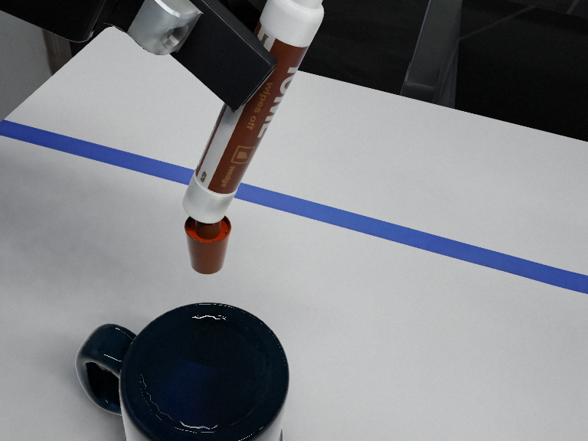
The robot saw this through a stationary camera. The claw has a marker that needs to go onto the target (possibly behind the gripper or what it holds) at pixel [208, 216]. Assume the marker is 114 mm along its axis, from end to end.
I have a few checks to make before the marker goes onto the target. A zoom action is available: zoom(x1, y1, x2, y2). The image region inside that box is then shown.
zoom(170, 140, 280, 250)
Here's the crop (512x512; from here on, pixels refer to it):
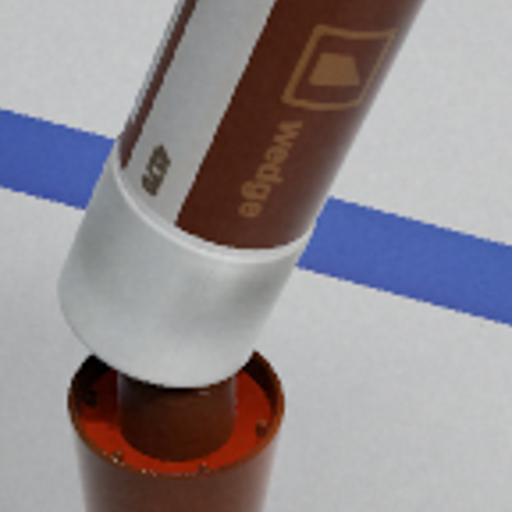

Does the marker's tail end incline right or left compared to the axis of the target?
Right

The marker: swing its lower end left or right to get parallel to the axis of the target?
Right

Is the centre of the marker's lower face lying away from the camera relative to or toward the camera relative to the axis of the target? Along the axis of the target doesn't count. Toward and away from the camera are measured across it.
Away

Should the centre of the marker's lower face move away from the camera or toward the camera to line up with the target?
Toward

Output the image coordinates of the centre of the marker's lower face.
[156, 311]

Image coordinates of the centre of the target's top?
[178, 356]

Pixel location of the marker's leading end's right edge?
[254, 335]

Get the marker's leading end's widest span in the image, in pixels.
208 px

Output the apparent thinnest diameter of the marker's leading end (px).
138 px

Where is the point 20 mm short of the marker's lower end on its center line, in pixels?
[233, 147]

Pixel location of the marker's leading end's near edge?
[155, 386]

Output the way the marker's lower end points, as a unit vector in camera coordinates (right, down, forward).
[-0.41, 0.66, 0.63]

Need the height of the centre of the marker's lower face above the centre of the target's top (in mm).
3.2 mm

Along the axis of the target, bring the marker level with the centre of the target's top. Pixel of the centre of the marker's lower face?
[156, 338]

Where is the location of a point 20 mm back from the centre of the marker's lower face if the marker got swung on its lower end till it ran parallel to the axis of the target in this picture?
[158, 135]

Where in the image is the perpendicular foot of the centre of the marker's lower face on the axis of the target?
[178, 330]
